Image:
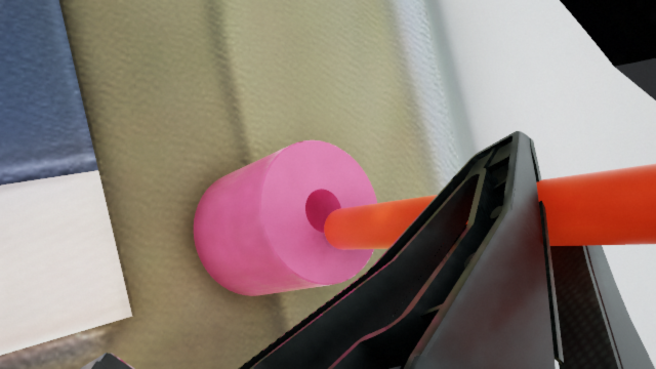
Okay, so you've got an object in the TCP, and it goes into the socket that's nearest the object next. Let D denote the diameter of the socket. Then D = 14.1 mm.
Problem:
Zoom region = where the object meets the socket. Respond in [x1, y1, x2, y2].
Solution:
[210, 100, 450, 340]
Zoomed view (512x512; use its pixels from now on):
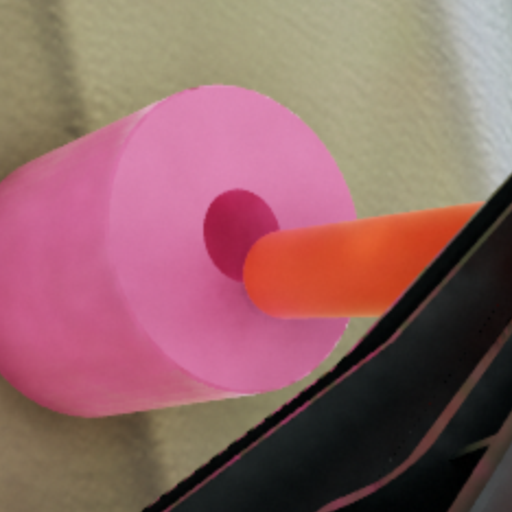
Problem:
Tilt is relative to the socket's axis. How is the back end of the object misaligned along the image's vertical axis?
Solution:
Tilted down
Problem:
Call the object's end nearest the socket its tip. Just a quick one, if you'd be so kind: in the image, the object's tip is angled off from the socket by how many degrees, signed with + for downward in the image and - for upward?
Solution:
-3°
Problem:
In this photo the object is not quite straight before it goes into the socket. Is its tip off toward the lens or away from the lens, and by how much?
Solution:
Away from the lens, 15°
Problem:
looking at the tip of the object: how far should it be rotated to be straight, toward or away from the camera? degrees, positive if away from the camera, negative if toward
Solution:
-15°
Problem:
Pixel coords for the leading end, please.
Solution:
[281, 274]
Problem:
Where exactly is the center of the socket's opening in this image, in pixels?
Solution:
[242, 235]
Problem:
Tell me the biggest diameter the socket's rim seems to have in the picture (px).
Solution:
95
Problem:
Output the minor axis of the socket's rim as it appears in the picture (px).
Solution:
75
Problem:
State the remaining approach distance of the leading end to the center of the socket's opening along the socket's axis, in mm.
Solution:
6.9 mm
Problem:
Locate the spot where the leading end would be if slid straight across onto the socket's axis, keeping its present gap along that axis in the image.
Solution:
[270, 227]
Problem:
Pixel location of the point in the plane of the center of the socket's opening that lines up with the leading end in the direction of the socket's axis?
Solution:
[253, 281]
